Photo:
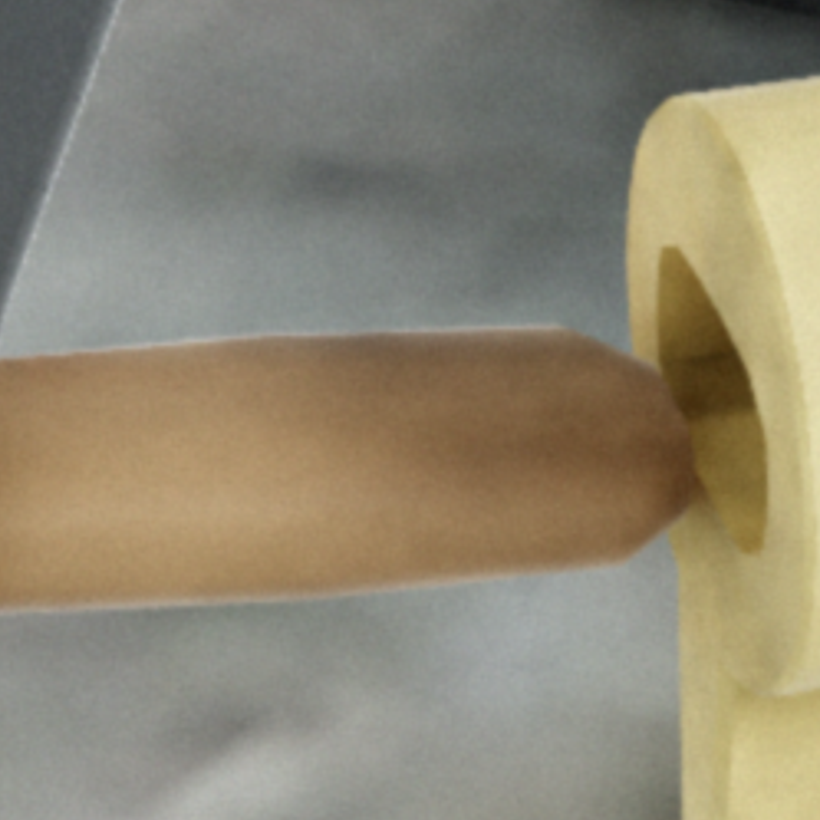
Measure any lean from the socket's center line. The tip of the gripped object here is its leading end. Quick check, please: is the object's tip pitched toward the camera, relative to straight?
No
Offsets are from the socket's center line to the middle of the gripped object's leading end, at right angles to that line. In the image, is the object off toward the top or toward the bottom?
Bottom
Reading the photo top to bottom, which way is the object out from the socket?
Toward the bottom
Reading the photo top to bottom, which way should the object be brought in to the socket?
Toward the top
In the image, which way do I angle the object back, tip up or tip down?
Tip up
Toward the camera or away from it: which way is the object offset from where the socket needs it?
Away
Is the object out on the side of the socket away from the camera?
Yes
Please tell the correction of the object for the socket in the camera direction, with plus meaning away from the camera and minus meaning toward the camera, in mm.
-12.0 mm
